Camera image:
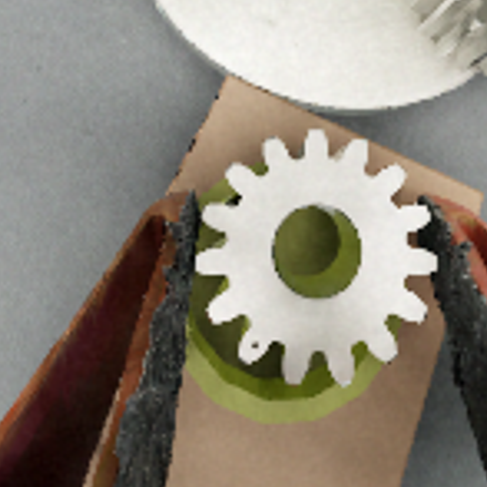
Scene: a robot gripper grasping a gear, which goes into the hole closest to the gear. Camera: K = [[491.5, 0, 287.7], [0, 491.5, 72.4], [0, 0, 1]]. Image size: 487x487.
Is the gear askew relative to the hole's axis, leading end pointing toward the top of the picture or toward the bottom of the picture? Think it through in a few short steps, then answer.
Leading end at [306, 239]
20 mm back along its center line: [314, 247]
If it were straight, that would be at [324, 241]
The difference has a component of 6.1 px toward the bottom of the picture
At about 5.8 px/mm, that's 6.1 / 5.8 = 1.1 mm
Its rear end leans asin(1.1 / 20) = 3° that way, so its leading end points toward the top of the picture
So: Up

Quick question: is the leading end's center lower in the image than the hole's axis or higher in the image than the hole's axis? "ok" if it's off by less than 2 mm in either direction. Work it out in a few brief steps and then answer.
Leading end at [306, 239], hole at [288, 281]
Gap along the axis ≈ 2.8 mm
Pushed straight in, it lands at [304, 239]
Its miss has a component of 41.7 px toward the top of the picture
Scale that way ≈ 4.77 px/mm
Offset = 41.7 / 4.77 = 8.7 mm
So: Higher

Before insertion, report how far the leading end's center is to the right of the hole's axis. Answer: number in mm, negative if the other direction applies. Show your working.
Leading end at [306, 239], hole at [288, 281]
Gap along the axis ≈ 2.8 mm
Pushed straight in, it lands at [304, 239]
Its miss has a component of 16.2 px to the right
Scale that way ≈ 4.42 px/mm
Offset = 16.2 / 4.42 = 3.7 mm
So: 3.7

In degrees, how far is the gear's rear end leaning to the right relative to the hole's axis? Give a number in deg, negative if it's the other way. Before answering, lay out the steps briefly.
Leading end at [306, 239]
20 mm back along its center line: [314, 247]
If it were straight, that would be at [324, 241]
The difference has a component of 9.6 px to the left
At about 5.38 px/mm, that's 9.6 / 5.38 = 1.8 mm
Its rear end leans asin(1.8 / 20) = 5° that way, so its leading end points to the right
So: -5

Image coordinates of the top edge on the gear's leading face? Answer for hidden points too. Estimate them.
[305, 143]

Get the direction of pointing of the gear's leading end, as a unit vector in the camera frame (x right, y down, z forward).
[-0.04, 0.26, 0.97]

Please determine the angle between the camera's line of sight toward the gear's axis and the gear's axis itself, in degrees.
6°
